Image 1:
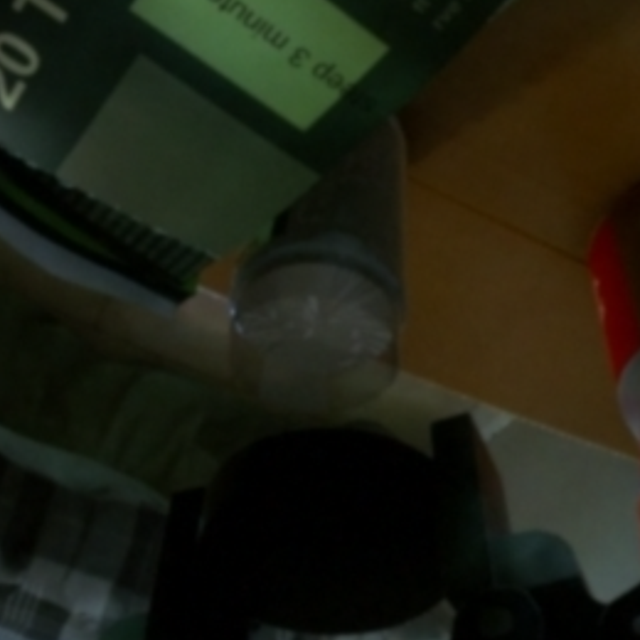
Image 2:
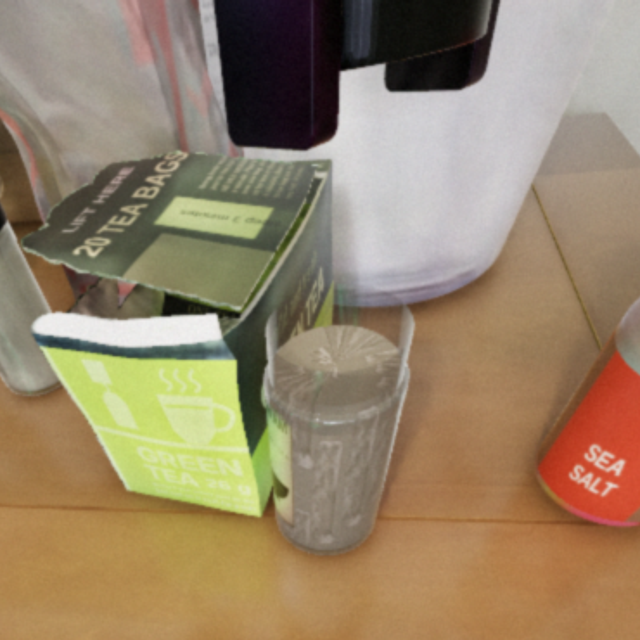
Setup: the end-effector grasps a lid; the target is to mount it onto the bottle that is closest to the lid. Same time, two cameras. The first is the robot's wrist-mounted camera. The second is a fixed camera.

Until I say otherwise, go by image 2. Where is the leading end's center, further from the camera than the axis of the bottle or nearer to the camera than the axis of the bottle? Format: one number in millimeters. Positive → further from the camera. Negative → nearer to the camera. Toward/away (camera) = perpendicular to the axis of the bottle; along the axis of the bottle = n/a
13.4

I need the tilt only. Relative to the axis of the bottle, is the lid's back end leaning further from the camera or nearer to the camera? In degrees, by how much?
8° further
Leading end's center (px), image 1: (331,515)
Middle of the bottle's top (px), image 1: (316,322)
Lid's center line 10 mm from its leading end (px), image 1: (330,560)
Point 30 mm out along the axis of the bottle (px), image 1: (306,422)
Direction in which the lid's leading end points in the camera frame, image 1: [0.00, -0.47, 0.88]
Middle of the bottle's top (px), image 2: (335,362)
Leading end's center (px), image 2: (359,55)
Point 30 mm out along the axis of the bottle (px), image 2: (343,252)
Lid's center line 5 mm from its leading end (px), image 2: (361,16)
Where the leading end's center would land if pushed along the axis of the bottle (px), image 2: (339,334)
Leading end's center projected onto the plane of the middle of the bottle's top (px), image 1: (347,288)

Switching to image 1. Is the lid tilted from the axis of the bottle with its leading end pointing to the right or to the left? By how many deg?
1° left

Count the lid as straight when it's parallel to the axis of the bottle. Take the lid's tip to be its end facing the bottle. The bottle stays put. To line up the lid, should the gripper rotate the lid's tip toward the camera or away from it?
Rotate the tip 8° toward the camera.

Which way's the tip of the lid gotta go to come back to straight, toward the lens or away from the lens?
Toward
